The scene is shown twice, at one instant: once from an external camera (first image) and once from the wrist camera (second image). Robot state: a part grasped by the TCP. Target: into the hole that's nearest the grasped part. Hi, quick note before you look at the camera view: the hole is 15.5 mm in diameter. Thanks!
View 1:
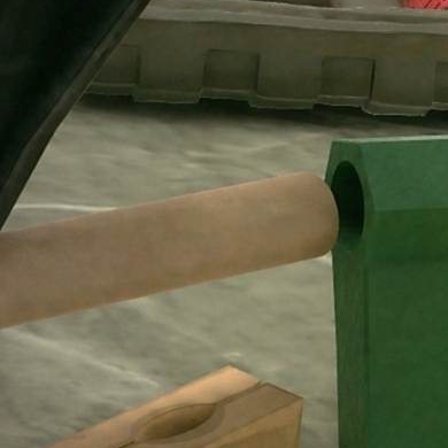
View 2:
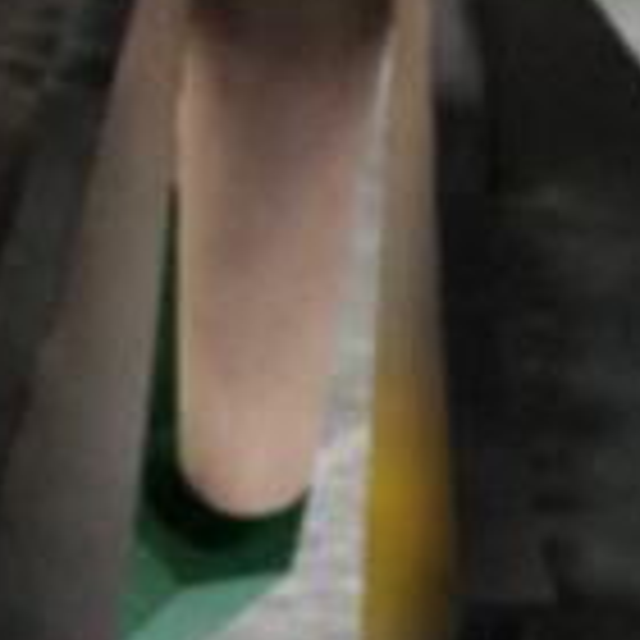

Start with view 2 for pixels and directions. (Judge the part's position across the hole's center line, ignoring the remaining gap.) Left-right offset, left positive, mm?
-2 mm

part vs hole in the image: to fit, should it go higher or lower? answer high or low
low

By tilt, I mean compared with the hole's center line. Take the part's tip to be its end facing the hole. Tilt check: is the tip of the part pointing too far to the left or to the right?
right

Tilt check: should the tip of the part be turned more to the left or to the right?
left
